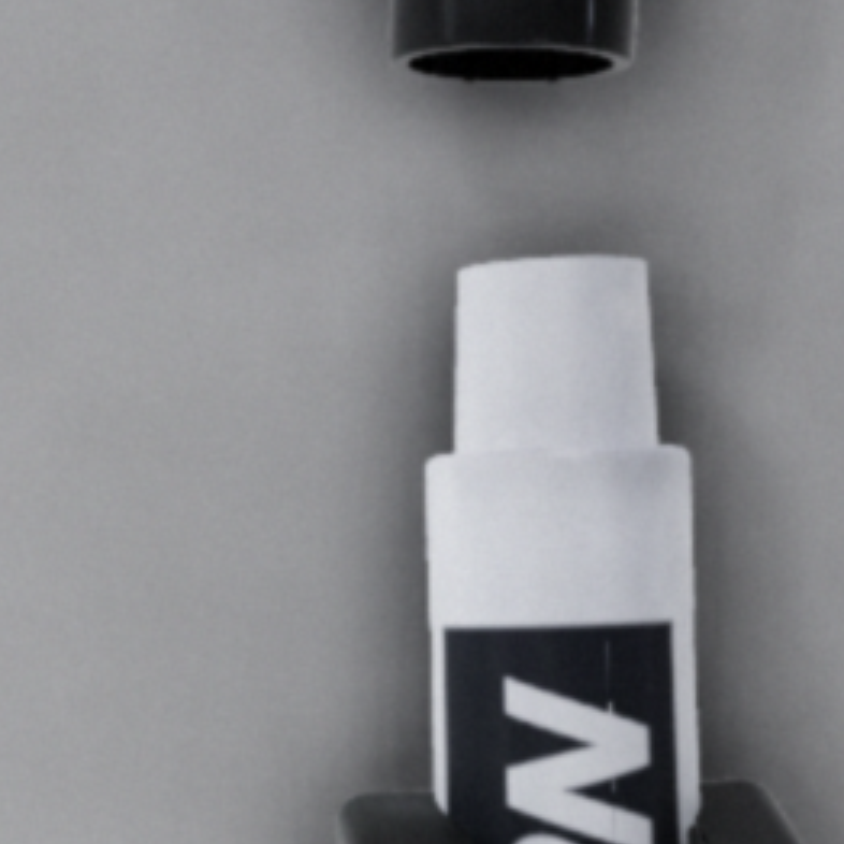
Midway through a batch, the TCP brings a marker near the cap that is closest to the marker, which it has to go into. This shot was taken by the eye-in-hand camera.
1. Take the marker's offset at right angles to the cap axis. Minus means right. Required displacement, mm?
3.1 mm
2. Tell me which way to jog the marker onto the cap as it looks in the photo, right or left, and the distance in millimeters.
Left, 3.1 millimeters
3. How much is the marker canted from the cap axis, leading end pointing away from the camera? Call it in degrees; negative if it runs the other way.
1
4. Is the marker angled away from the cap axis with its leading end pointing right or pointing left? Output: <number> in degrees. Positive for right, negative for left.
-4
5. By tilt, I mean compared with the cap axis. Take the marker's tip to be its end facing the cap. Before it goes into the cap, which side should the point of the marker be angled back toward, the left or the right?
It should be angled back toward the right.
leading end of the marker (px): (550,267)
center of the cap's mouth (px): (510,64)
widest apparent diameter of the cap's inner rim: 207 px
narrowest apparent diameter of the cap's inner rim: 34 px
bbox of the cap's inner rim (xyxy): [407, 46, 614, 80]
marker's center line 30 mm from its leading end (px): (563,727)
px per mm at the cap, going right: 15.6
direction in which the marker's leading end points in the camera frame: [-0.03, -1.00, -0.02]
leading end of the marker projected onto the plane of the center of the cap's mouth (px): (559,64)
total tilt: 4°
